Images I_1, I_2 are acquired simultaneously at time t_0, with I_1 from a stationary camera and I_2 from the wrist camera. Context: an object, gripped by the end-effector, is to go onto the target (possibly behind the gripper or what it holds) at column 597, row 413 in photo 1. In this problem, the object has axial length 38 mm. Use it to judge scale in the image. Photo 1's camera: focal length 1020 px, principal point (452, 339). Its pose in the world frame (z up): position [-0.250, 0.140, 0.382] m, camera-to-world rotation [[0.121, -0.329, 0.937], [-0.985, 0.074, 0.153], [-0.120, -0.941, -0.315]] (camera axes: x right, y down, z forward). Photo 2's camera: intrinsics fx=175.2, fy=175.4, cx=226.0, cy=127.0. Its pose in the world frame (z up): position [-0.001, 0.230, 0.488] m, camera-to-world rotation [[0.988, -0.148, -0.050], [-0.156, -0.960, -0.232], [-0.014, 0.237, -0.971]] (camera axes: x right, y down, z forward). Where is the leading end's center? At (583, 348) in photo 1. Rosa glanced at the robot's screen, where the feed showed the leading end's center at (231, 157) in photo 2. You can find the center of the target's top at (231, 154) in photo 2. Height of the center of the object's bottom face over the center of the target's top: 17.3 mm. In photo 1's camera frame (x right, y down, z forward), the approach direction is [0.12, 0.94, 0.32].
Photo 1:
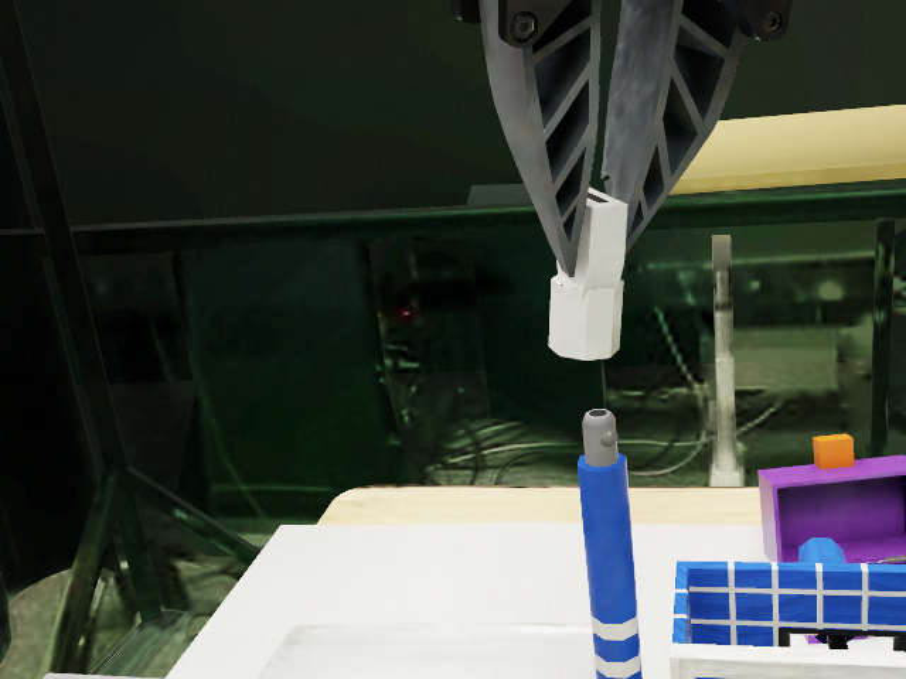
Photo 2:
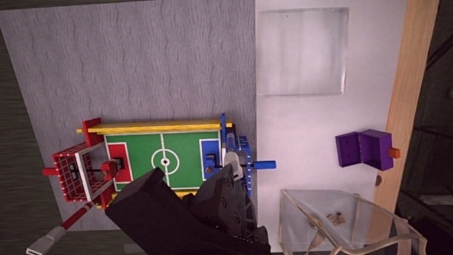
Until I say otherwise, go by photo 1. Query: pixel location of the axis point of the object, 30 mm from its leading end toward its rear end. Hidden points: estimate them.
(590, 230)
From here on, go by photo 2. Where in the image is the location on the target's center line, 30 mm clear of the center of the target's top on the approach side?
(231, 164)
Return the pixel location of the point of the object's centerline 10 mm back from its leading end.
(231, 162)
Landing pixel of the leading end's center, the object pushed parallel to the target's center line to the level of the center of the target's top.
(230, 152)
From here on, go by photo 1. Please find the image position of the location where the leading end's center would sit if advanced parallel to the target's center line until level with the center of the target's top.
(589, 413)
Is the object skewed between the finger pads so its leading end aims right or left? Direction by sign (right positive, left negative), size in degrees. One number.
0
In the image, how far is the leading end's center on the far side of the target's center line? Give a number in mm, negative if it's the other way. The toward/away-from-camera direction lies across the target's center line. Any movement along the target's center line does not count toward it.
+0.3
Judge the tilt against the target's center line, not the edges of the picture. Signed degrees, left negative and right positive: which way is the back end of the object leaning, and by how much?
+7°
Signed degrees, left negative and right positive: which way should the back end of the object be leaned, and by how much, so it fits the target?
-7°
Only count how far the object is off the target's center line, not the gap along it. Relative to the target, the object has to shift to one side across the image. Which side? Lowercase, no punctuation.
right
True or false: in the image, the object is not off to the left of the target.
False
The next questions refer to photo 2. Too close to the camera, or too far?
Too close.
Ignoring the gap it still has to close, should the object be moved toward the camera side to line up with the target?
No
